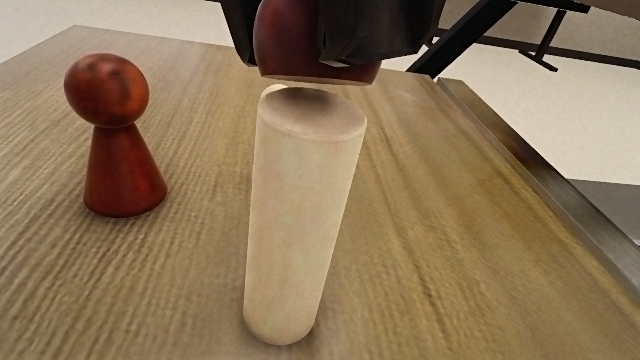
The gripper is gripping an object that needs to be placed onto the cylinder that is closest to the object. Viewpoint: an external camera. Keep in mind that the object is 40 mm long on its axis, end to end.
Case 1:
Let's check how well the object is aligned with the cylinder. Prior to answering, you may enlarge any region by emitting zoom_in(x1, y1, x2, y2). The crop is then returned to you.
zoom_in(210, 0, 420, 210)
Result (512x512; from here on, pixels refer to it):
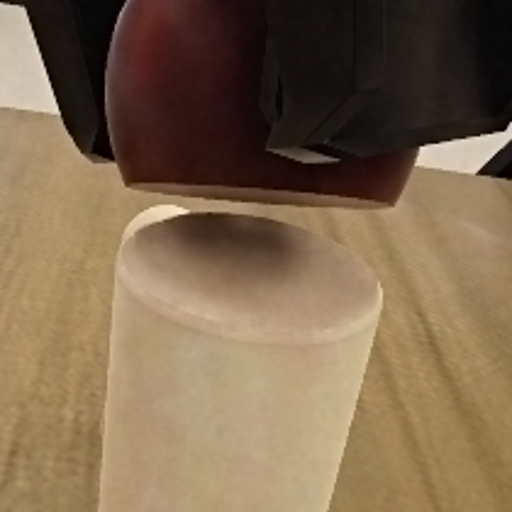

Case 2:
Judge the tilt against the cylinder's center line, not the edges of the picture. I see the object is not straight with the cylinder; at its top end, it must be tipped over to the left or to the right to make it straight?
It must be tipped to the right.

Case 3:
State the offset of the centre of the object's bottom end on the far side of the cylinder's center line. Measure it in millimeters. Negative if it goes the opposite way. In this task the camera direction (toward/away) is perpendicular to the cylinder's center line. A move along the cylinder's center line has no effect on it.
0

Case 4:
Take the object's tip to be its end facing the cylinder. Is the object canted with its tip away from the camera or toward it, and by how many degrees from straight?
Tip toward the camera, 23°
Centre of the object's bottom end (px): [260, 197]
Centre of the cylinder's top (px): [253, 261]
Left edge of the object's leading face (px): [119, 186]
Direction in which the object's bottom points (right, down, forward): [-0.07, 0.97, 0.21]
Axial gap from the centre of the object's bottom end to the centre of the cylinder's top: 7 mm
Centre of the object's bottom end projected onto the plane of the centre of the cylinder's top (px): [249, 261]
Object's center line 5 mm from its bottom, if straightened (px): [268, 149]
